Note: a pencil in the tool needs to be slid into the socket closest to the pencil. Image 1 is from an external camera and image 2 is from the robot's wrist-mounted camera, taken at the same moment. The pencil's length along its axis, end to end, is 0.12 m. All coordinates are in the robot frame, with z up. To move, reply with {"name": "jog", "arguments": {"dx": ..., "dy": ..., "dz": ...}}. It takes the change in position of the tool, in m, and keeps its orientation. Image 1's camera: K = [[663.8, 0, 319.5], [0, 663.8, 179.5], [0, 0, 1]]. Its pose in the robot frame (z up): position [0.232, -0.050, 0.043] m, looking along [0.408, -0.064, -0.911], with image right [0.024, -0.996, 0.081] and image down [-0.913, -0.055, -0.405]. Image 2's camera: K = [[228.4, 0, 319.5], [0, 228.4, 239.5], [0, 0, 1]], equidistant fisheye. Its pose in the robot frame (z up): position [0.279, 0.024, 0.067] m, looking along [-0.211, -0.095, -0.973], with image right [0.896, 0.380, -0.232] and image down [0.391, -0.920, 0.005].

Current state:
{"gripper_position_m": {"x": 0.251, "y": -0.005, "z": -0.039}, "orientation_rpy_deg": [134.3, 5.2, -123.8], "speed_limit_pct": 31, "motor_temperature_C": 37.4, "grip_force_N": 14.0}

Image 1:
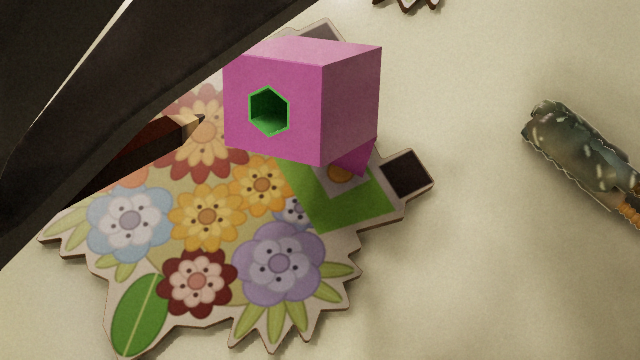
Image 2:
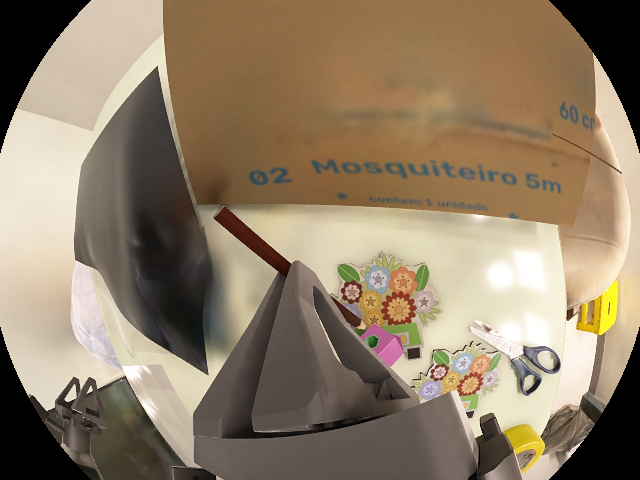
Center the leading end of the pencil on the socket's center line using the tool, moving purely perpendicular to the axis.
{"name": "jog", "arguments": {"dx": -0.003, "dy": -0.002, "dz": -0.002}}

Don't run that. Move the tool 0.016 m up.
{"name": "jog", "arguments": {"dx": 0.000, "dy": 0.000, "dz": 0.016}}
